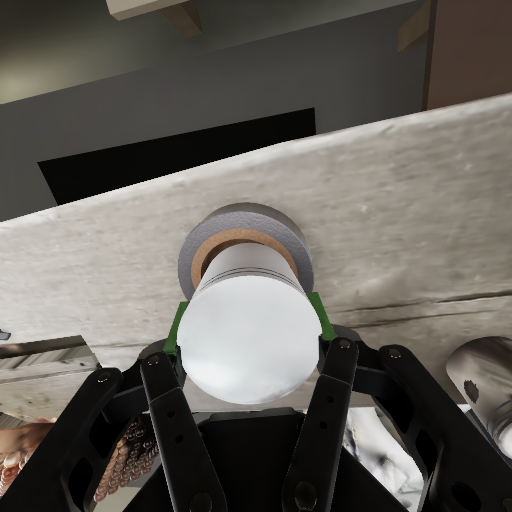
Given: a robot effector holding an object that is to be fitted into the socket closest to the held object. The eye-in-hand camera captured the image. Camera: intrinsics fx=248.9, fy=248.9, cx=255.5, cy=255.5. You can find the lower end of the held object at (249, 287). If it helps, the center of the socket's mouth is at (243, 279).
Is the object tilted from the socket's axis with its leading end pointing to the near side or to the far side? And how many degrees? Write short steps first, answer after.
If it were straight, the object would be seen about 33° from end-on
It's seen about 22° from end-on
Its rear end leans 33 - 22 = 11° to the near side, so its leading end points to the far side
=> Far side, 11°

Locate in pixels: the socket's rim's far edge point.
(234, 313)

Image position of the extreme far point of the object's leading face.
(239, 326)

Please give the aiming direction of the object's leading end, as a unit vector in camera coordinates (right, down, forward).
[-0.03, -0.25, 0.97]

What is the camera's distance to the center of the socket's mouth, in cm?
20.0 cm

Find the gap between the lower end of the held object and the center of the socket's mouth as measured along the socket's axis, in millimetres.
9.9 mm

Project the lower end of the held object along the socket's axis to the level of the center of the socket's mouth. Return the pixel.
(251, 280)
